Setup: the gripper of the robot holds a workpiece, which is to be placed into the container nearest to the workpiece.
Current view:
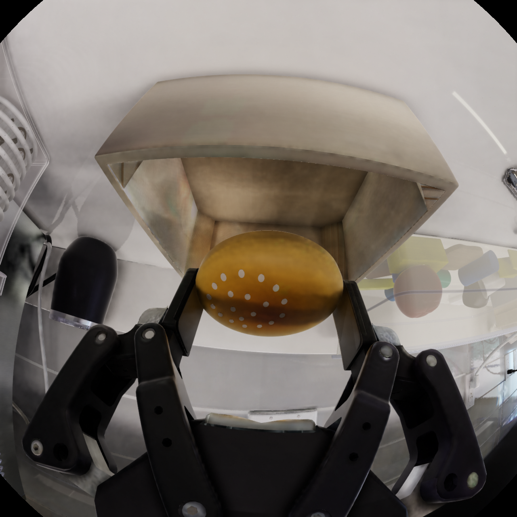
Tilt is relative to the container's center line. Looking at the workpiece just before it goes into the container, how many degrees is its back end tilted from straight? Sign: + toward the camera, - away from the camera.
+22°

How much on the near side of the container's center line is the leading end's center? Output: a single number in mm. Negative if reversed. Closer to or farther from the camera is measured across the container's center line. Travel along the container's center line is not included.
+1.6

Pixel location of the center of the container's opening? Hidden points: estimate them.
(271, 251)

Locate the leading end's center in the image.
(269, 285)

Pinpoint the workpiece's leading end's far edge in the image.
(267, 321)

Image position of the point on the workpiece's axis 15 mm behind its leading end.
(267, 311)

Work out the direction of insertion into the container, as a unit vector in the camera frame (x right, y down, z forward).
[0.06, -0.91, 0.41]

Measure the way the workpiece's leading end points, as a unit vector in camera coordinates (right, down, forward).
[0.07, -0.69, 0.72]

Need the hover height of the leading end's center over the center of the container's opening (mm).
18.8 mm

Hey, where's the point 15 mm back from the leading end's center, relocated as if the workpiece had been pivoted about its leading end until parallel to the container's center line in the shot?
(267, 315)

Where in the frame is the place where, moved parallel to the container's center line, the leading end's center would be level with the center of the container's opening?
(270, 250)

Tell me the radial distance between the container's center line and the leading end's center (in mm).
1.7 mm
